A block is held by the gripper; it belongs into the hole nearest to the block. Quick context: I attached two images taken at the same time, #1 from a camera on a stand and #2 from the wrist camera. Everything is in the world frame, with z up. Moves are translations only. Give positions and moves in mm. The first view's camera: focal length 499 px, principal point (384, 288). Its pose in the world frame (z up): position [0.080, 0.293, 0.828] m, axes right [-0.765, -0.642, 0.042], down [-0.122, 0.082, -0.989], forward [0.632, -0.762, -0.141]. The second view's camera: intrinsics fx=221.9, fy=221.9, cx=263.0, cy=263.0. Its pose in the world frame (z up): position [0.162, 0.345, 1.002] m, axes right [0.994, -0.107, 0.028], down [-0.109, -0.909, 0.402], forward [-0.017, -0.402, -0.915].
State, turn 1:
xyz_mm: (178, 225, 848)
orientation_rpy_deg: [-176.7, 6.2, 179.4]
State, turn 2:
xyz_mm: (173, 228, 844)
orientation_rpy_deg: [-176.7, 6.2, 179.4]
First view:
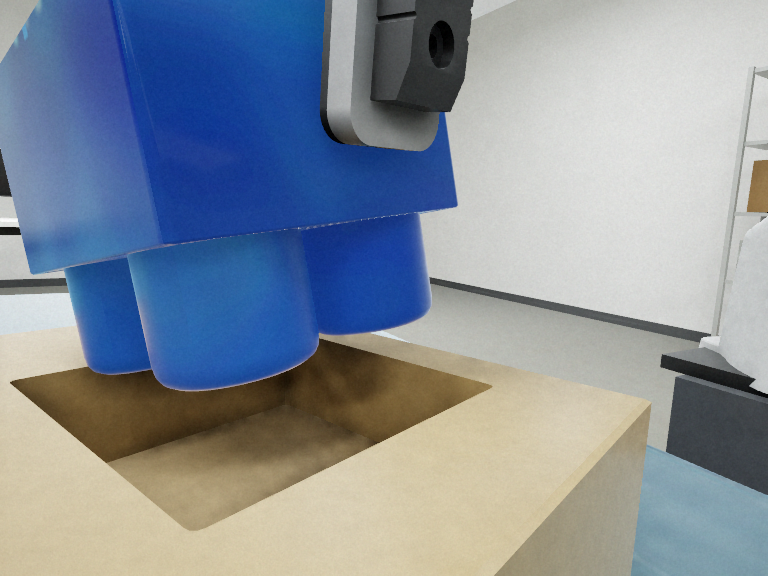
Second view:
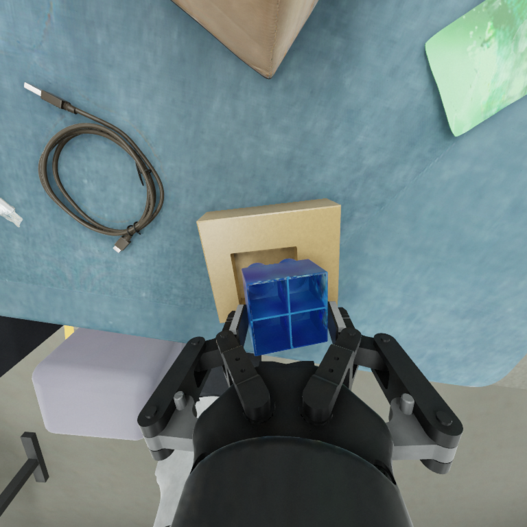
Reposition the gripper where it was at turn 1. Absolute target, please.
(178, 225, 848)
